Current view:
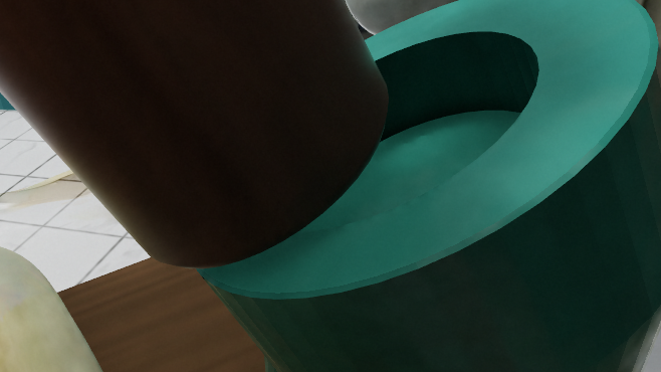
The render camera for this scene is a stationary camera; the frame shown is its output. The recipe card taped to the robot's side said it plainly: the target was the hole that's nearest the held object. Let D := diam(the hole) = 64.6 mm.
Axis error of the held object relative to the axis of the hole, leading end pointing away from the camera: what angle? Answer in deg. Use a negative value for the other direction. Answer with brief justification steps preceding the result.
If it were straight, the held object would be seen about 65° from end-on
It's seen about 62° from end-on
Its back end leans 65 - 62 = 3° nearer to the camera, so its leading end points further from the camera
Final answer: 3
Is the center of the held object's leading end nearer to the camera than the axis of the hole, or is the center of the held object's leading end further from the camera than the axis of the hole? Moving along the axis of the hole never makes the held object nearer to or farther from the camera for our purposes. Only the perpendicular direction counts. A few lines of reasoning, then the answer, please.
Leading end at [258, 168], hole at [372, 126]
Gap along the axis ≈ 4.9 mm
Pushed straight in, it lands at [268, 184]
Its miss has a component of 4.3 px further from the camera
Scale that way ≈ 2.01 px/mm
Offset = 4.3 / 2.01 = 2.1 mm
Final answer: further
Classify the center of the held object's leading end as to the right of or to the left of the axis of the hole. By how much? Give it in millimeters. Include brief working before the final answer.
Leading end at [258, 168], hole at [372, 126]
Gap along the axis ≈ 4.9 mm
Pushed straight in, it lands at [268, 184]
Its miss has a component of 119.4 px to the left
Scale that way ≈ 4.62 px/mm
Offset = 119.4 / 4.62 = 25.8 mm
Final answer: 25.8 mm left
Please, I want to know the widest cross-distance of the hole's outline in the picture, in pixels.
326
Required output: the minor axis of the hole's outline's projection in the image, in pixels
140
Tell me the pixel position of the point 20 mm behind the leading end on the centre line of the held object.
[210, 100]
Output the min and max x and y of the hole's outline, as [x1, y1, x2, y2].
[244, 31, 538, 230]
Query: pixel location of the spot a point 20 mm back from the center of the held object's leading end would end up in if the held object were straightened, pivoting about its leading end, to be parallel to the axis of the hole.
[211, 97]
